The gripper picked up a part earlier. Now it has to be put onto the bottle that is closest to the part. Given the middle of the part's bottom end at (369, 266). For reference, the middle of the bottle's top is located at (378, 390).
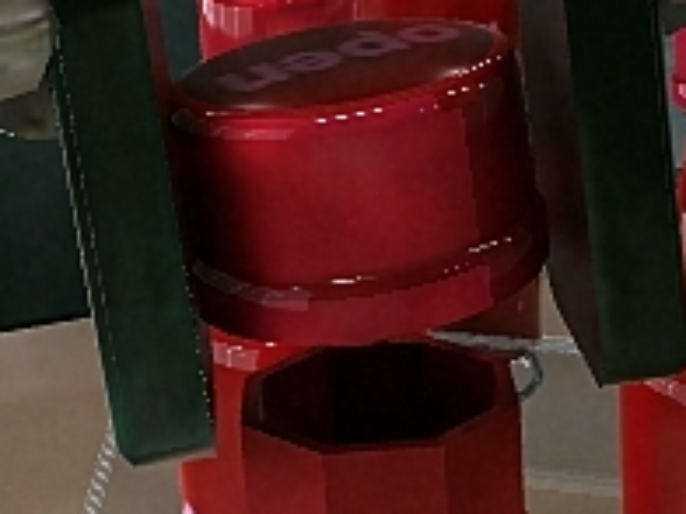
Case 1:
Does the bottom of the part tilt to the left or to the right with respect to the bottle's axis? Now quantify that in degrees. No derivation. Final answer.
Right, 5°

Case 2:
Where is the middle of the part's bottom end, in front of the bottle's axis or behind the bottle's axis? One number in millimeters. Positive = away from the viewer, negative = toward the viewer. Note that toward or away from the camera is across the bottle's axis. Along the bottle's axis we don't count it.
-0.5

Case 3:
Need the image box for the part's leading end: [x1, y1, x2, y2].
[189, 201, 548, 345]

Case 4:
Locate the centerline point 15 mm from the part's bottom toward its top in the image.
(342, 88)

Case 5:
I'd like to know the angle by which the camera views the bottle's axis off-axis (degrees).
66°

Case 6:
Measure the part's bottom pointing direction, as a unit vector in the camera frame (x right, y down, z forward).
[0.14, 0.95, 0.29]

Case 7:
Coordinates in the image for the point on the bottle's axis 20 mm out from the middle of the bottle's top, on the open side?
(363, 157)

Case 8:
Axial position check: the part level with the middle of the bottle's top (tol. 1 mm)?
No

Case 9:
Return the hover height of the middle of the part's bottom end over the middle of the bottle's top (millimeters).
11.0 mm

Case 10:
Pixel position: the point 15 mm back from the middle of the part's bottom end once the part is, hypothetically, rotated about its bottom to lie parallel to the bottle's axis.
(357, 85)

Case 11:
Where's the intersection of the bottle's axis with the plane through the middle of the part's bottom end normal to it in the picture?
(370, 264)

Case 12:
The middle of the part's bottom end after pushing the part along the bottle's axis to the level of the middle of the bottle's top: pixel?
(377, 392)
